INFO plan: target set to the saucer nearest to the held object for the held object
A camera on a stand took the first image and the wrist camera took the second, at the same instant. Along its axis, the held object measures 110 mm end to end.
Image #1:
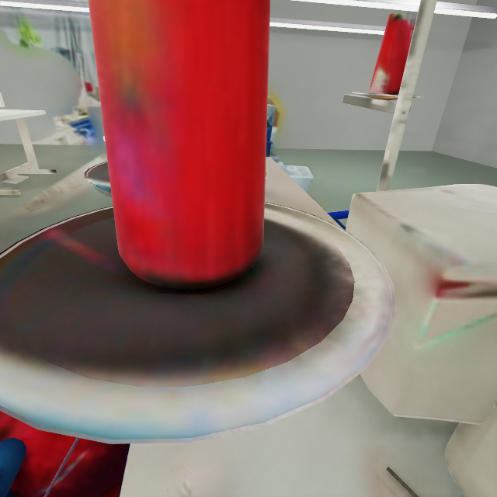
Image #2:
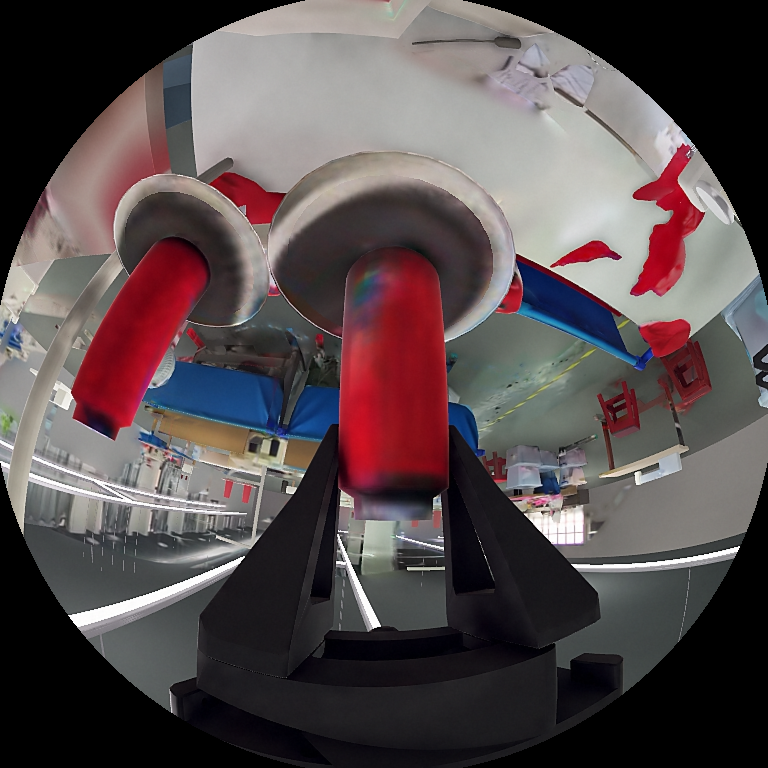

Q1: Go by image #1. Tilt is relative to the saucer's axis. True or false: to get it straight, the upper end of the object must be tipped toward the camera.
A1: False
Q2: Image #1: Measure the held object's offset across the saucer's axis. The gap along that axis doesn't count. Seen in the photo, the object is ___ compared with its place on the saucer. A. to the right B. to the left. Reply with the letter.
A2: B
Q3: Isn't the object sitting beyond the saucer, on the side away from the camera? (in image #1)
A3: No
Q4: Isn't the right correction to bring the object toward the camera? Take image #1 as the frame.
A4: No
